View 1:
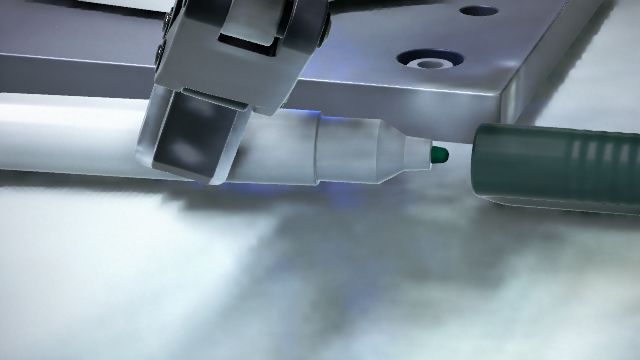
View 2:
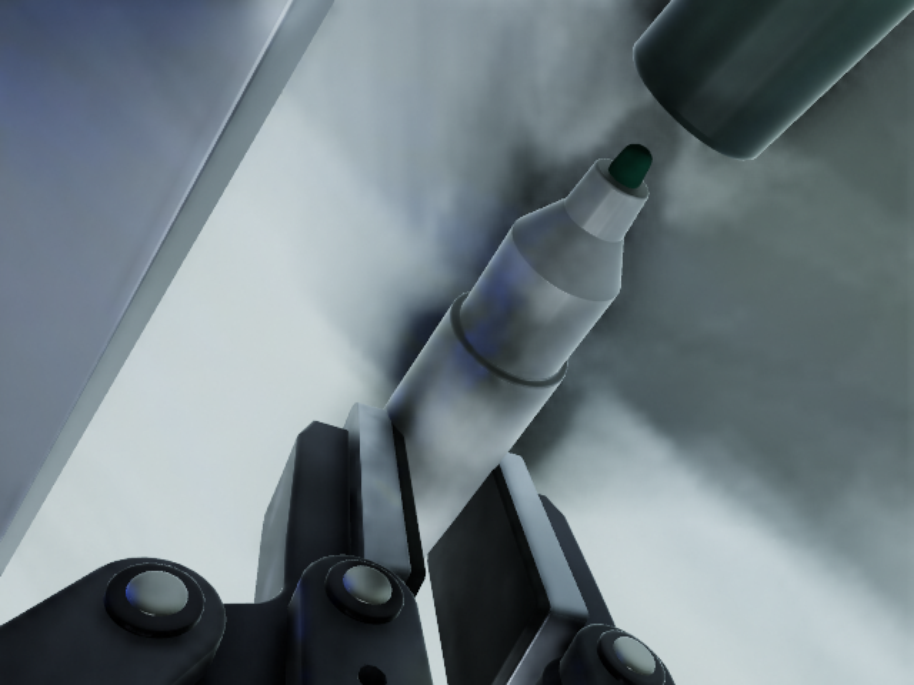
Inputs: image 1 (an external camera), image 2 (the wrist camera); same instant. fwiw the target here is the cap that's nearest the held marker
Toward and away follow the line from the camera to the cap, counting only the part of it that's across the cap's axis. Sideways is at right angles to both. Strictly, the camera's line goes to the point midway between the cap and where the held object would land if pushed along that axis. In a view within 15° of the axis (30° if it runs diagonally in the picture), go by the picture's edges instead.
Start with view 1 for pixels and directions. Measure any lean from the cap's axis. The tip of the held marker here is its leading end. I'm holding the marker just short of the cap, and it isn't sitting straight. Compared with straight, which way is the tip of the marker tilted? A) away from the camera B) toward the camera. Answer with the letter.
A
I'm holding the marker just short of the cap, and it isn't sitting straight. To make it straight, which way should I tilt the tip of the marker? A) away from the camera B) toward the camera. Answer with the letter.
B
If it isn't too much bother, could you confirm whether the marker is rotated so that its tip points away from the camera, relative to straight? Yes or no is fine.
Yes
